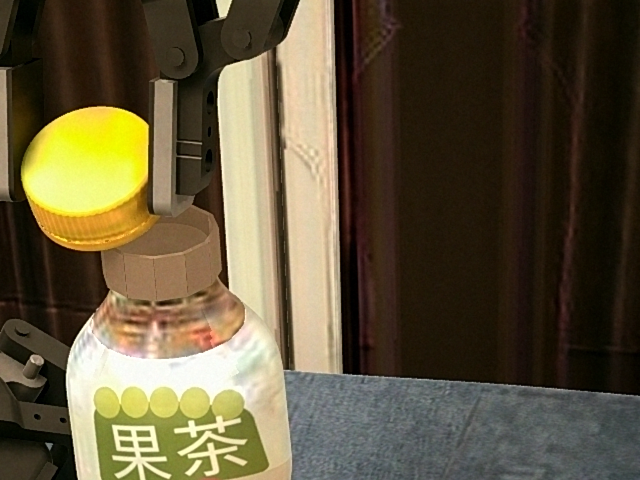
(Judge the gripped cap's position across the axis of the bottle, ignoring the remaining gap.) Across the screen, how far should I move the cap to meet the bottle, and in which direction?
15 mm to the right

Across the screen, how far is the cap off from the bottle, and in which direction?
15 mm to the left

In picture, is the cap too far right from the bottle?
No

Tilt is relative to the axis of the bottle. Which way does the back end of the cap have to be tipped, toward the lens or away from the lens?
Away from the lens

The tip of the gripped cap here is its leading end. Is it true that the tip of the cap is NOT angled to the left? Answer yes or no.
yes

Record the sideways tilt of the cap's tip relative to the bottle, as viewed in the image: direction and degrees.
Right, 9°

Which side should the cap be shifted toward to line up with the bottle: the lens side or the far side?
the lens side
